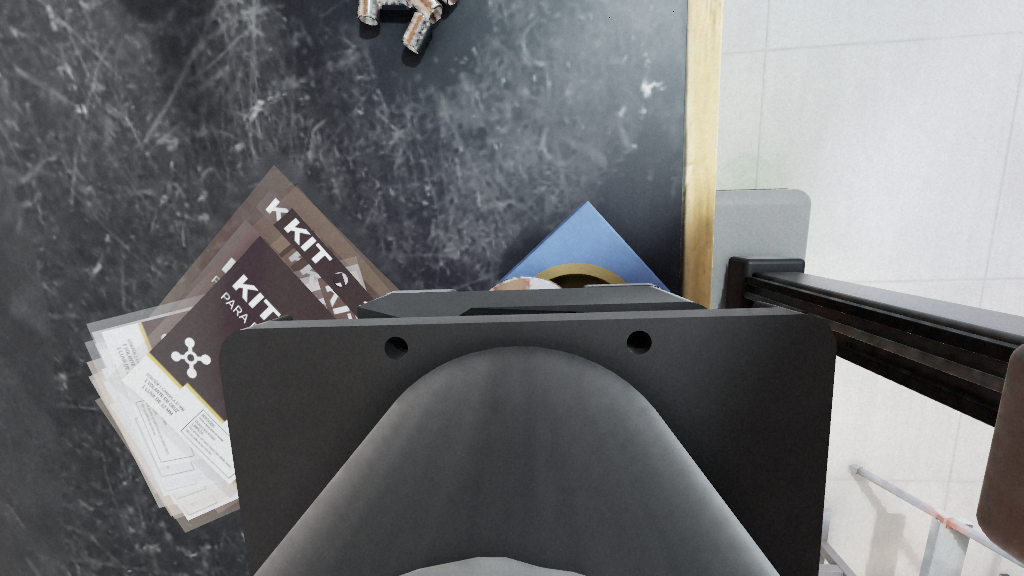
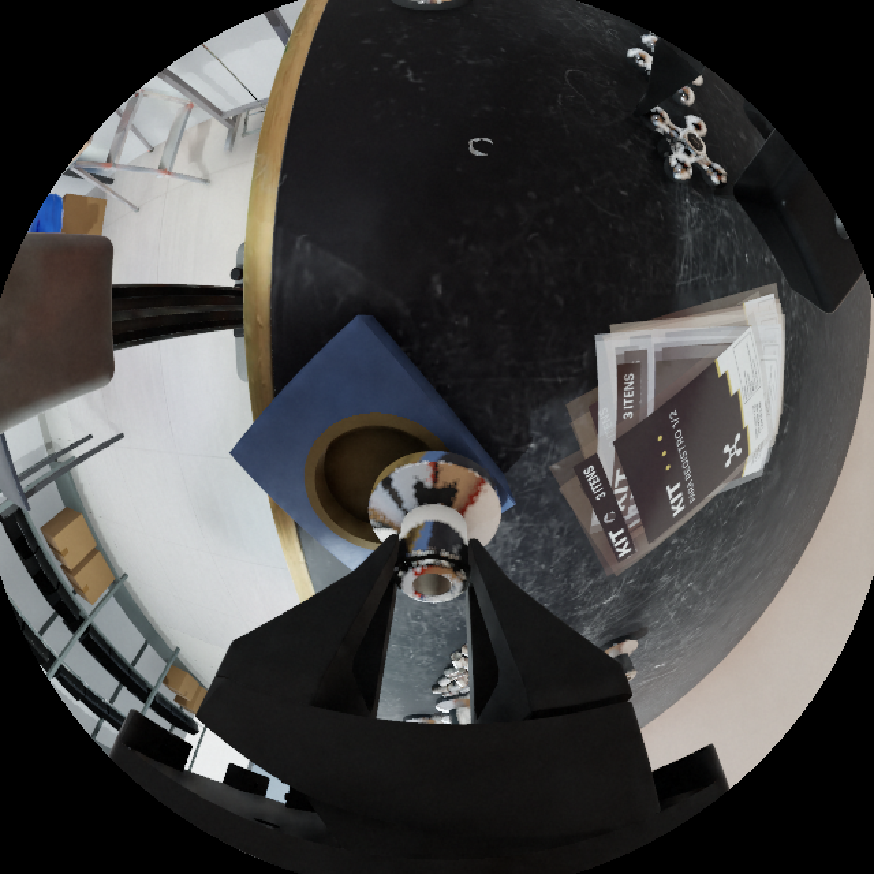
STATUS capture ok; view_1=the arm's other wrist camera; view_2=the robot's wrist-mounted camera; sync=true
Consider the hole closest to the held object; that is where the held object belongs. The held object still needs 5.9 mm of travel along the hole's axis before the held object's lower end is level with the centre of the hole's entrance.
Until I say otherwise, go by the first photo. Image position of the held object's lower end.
(526, 330)
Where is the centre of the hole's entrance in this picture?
(575, 333)
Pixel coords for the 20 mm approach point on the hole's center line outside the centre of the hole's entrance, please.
(578, 345)
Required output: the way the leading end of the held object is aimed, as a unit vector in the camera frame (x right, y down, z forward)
[0.06, -0.09, 0.99]
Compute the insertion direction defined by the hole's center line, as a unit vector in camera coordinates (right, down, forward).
[0.08, -0.17, 0.98]
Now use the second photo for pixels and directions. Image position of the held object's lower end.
(434, 507)
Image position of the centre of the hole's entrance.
(380, 491)
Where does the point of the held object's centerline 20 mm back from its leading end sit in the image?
(433, 538)
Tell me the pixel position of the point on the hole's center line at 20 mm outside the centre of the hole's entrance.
(372, 516)
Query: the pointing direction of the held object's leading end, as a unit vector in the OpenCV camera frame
[0.02, -0.44, 0.90]
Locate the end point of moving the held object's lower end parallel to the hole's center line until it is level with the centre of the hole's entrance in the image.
(434, 499)
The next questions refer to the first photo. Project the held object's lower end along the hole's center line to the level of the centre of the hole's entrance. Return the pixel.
(527, 327)
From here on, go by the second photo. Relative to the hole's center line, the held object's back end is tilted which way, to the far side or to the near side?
far side
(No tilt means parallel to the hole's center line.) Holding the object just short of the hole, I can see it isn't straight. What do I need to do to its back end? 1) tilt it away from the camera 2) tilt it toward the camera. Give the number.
2
